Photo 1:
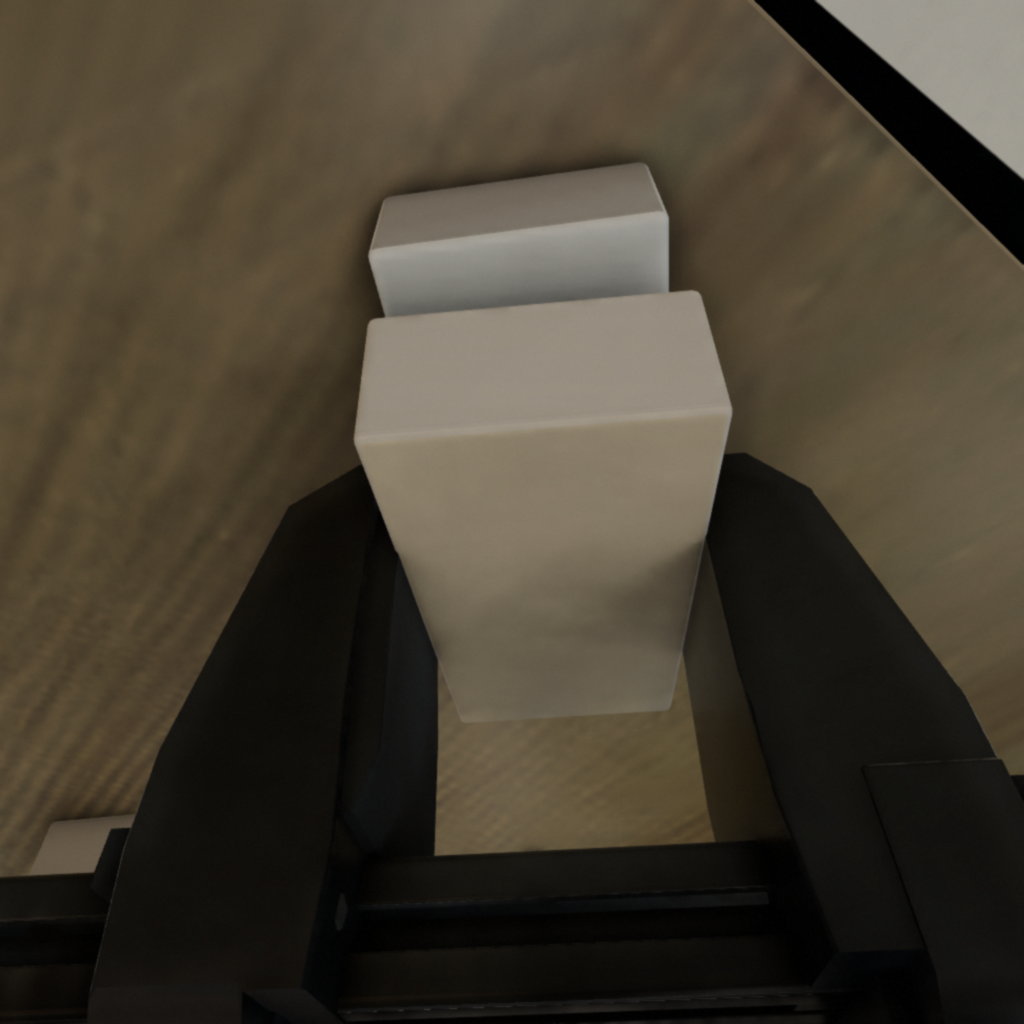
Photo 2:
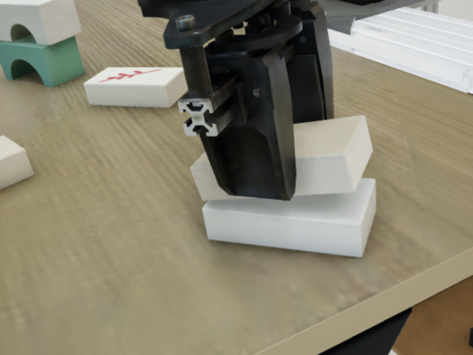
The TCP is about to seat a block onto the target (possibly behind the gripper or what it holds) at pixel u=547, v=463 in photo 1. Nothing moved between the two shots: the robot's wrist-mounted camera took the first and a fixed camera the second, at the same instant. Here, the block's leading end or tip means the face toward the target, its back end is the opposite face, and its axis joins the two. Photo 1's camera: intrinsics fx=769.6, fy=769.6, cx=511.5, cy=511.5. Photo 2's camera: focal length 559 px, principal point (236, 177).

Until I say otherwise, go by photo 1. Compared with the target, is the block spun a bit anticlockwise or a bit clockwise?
clockwise
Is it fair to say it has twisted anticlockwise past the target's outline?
No
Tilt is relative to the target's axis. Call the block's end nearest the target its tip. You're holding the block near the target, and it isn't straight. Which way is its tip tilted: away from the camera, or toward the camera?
toward
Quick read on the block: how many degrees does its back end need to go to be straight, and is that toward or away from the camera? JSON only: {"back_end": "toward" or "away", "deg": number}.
{"back_end": "toward", "deg": 11}
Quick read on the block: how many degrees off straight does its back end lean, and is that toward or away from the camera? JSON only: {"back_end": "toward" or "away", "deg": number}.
{"back_end": "away", "deg": 11}
